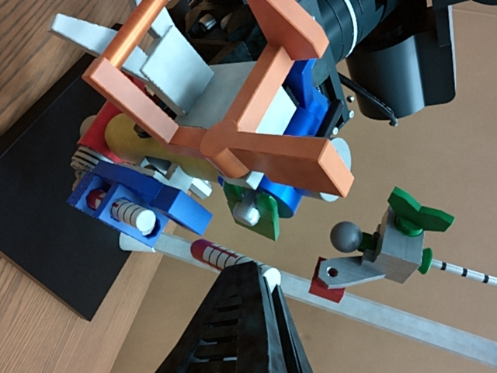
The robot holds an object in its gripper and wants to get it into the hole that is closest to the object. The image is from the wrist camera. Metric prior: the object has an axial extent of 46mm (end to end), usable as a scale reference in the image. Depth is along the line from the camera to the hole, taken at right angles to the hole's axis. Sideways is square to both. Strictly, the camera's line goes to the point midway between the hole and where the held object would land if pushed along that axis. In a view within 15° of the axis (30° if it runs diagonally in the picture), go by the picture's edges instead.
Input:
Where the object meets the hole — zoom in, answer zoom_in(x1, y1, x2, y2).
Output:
zoom_in(90, 160, 280, 350)
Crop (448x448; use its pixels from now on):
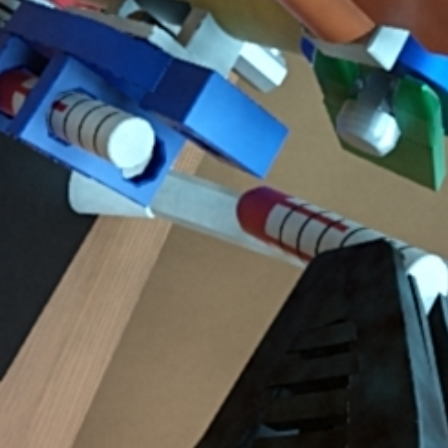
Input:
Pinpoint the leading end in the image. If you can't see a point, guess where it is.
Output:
(251, 207)
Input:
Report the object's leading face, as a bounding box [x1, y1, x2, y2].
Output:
[232, 185, 270, 228]
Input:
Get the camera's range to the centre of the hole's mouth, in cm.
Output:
18.5 cm
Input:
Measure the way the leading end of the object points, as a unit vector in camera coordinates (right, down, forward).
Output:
[-0.63, -0.11, 0.77]
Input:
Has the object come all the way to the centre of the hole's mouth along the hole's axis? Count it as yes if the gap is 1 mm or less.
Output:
No
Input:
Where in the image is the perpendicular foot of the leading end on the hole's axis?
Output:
(257, 211)
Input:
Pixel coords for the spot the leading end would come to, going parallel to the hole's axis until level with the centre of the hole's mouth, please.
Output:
(137, 156)
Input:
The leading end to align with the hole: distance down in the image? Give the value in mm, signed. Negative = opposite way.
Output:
0
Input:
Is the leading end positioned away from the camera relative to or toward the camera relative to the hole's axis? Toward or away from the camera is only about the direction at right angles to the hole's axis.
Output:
Toward
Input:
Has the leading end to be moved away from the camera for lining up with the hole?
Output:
Yes
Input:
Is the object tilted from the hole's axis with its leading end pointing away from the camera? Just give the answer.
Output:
Yes
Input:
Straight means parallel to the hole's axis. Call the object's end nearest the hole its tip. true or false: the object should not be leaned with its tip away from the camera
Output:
true
